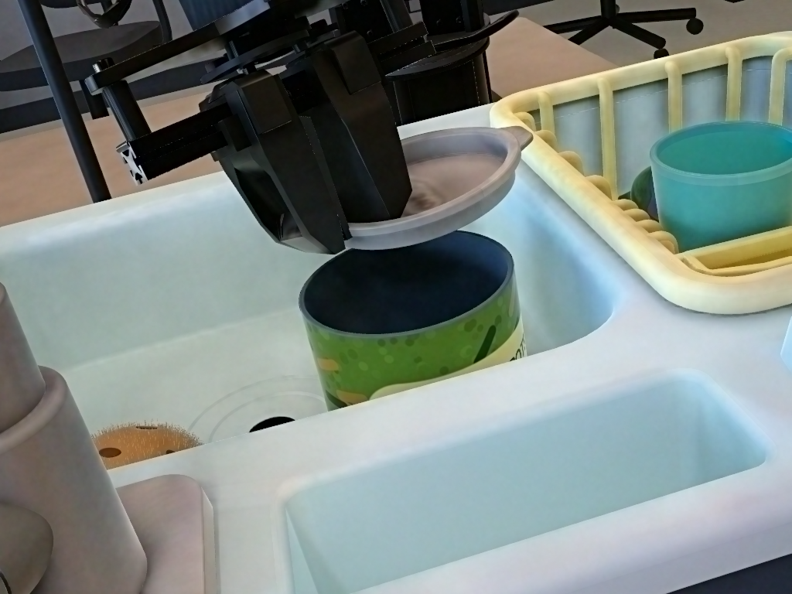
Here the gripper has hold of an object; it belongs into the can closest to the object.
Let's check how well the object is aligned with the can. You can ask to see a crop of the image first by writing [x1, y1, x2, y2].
[310, 40, 730, 460]
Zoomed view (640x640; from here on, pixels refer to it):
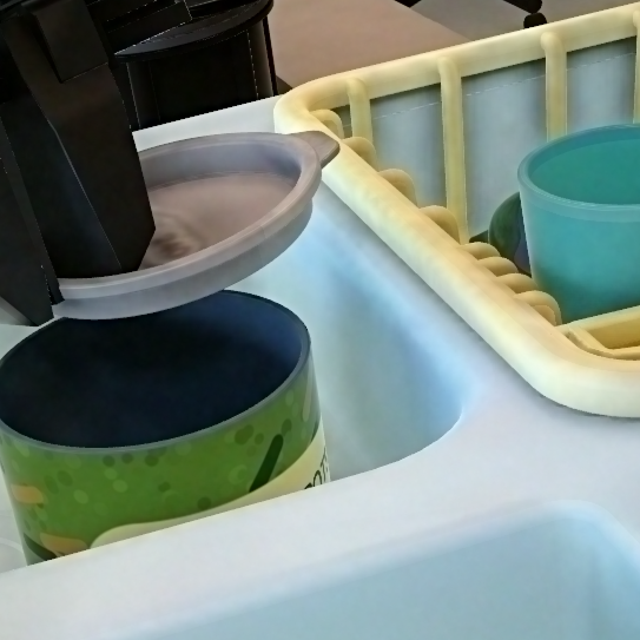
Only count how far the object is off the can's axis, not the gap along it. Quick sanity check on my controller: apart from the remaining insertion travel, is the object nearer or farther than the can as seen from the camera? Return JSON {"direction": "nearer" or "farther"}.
{"direction": "farther"}
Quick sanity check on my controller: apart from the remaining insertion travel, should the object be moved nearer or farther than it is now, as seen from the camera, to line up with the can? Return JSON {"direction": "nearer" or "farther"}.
{"direction": "nearer"}
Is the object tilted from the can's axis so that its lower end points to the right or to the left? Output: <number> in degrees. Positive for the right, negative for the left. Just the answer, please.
7
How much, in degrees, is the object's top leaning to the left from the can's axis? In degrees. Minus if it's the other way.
7
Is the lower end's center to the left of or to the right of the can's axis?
Right
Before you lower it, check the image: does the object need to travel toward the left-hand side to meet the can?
Yes
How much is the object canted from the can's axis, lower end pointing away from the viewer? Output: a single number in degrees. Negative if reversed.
1
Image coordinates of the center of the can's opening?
x=144, y=361
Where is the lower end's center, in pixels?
x=170, y=244
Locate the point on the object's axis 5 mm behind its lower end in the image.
x=162, y=222
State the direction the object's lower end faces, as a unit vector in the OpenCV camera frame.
[0.30, 0.83, 0.48]
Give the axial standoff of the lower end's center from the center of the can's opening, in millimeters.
12.6
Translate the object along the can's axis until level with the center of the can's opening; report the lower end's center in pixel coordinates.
x=180, y=300
